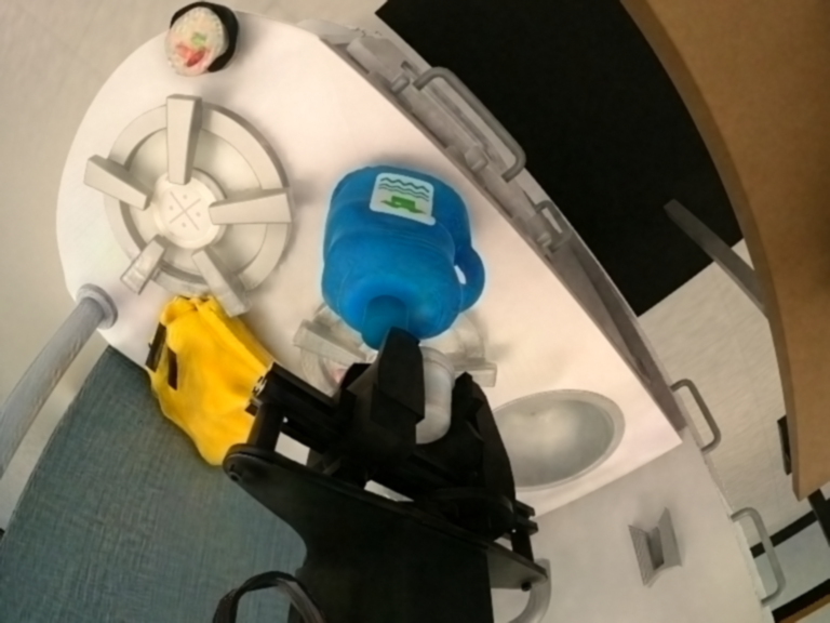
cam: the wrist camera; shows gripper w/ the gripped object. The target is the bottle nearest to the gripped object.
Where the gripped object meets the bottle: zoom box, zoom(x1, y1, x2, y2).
zoom(320, 240, 520, 440)
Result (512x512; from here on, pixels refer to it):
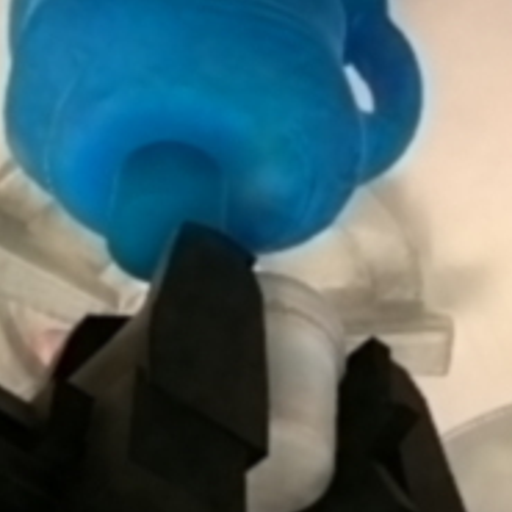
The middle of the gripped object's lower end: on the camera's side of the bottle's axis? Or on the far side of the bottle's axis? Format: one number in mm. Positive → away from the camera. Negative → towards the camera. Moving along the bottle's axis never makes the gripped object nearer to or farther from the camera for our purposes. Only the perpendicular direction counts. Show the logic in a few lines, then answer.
Leading end at x=251, y=341, bottle at x=164, y=243
Gap along the axis ≈ 3.0 mm
Pushed straight on, it lands at x=251, y=326
Its miss has a component of 77.8 px away from the camera
Scale that way ≈ 5.59 px/mm
Offset = 77.8 / 5.59 = 13.9 mm
=> 13.9
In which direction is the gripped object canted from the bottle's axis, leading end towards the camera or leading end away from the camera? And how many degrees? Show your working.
If it were straight, the gripped object would be seen about 45° from end-on
It's seen about 42° from end-on
Its back end leans 45 - 42 = 3° towards the camera, so its leading end points away from the camera
=> Away, 3°
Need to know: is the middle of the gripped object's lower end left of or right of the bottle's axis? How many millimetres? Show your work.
Leading end at x=251, y=341, bottle at x=164, y=243
Gap along the axis ≈ 3.0 mm
Pushed straight on, it lands at x=251, y=326
Its miss has a component of 90.5 px right
Scale that way ≈ 7.53 px/mm
Offset = 90.5 / 7.53 = 12.0 mm
=> Right, 12.0 mm
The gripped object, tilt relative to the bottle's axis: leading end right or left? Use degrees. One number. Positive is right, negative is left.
-1
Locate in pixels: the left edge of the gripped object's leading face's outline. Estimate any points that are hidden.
x=158, y=338
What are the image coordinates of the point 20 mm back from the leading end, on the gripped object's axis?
x=254, y=450
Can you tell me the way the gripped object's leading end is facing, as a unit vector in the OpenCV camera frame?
[-0.02, -0.55, 0.83]
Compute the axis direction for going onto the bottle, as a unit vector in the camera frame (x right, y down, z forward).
[0.01, -0.60, 0.80]
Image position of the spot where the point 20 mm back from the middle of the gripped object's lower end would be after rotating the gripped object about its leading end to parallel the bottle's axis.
x=250, y=456
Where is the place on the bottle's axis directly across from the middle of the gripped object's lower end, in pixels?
x=163, y=258
